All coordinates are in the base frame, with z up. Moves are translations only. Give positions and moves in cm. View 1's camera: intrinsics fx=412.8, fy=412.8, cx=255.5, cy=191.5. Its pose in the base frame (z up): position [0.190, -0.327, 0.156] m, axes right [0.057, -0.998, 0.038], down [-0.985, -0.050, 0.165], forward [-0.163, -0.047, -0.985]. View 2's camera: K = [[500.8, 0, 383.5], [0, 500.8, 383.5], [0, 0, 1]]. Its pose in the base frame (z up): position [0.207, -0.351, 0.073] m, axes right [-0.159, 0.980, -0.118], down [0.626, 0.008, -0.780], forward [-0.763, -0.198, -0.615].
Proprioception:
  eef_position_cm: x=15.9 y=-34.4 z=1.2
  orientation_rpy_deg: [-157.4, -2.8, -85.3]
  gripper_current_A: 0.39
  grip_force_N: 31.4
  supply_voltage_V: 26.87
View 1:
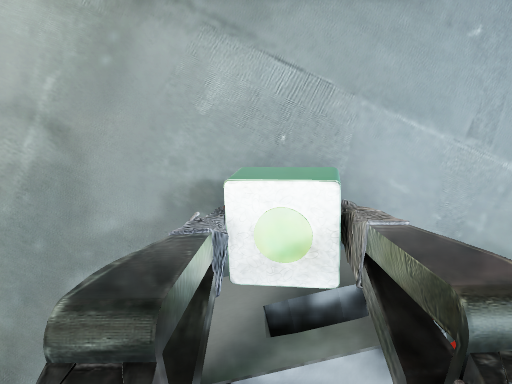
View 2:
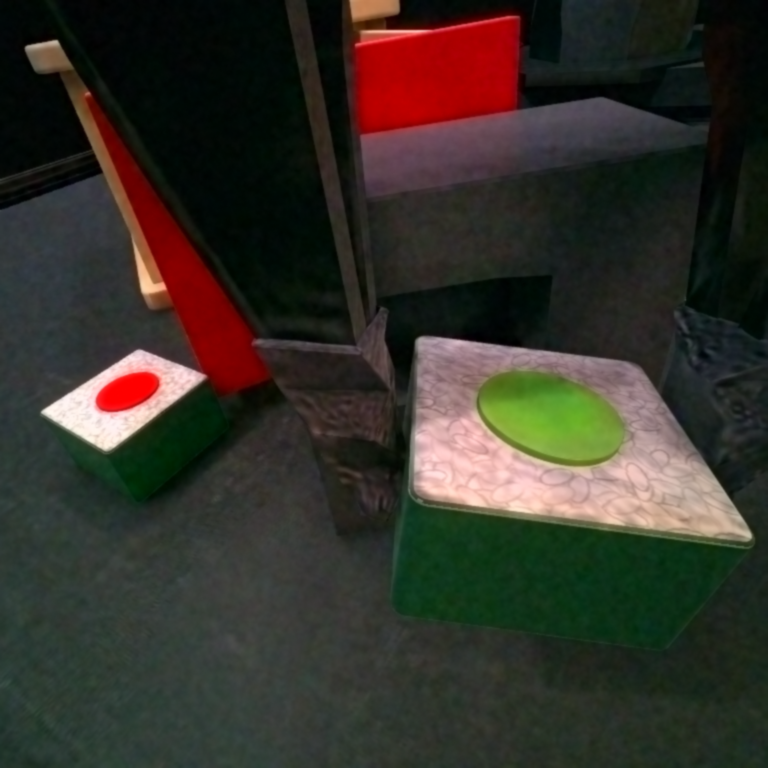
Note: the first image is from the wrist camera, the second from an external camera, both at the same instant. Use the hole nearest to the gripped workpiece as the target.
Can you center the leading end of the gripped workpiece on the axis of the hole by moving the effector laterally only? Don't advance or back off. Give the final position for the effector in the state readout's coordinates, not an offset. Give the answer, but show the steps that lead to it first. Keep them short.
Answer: Now at x=15.9 y=-34.4 z=1.2
Move by x=0.2 y=-0.8 z=0.4
x: 15.9 + 0.2 = 16.1
y: -34.4 - 0.8 = -35.2
z: 1.2 + 0.4 = 1.6
Answer: x=16.1 y=-35.2 z=1.6
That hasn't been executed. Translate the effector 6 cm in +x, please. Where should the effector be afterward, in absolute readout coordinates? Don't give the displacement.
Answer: x=21.9 y=-34.4 z=1.2
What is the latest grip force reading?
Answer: 31.4 N
